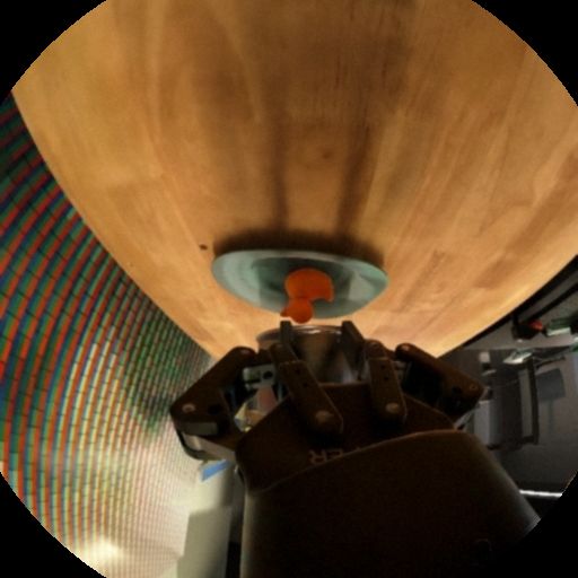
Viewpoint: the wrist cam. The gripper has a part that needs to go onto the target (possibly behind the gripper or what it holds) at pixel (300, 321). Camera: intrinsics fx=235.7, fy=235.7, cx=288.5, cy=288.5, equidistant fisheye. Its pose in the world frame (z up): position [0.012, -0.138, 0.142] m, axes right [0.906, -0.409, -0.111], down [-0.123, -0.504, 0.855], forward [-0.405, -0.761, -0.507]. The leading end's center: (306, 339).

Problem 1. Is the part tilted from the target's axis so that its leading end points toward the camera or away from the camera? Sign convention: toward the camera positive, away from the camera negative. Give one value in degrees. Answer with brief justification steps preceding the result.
If it were straight, the part would be seen about 71° from end-on
It's seen about 77° from end-on
Its back end leans 77 - 71 = 6° away from the camera, so its leading end points toward the camera
Answer: 6

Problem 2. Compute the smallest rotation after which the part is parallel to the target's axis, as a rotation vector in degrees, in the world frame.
[-7, -4, 0]

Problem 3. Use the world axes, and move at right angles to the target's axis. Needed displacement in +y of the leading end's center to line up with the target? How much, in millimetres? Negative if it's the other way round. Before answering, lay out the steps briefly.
Move right ≈ -7.6 mm, along [0.92, -0.39, 0.00]
Move away from the camera ≈ -8.9 mm, along [-0.39, -0.92, 0.00]
y: -7.6 × -0.39 + -8.9 × -0.92 = 11.2 mm
Answer: 11.2

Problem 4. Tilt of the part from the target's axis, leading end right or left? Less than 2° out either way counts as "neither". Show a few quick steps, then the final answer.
Leading end at (306, 339)
20 mm back along its center line: (307, 359)
If it were straight, that would be at (305, 359)
The difference has a component of 2.6 px right
At about 1.09 px/mm, that's 2.6 / 1.09 = 2.4 mm
Its back end leans asin(2.4 / 20) = 7° that way, so its leading end points left
Answer: left

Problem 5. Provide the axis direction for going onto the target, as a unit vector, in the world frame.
[0.00, 0.00, -1.00]
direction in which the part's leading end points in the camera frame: [-0.01, -0.90, 0.43]
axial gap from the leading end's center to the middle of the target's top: 13.2 mm
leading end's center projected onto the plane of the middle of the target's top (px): (308, 326)
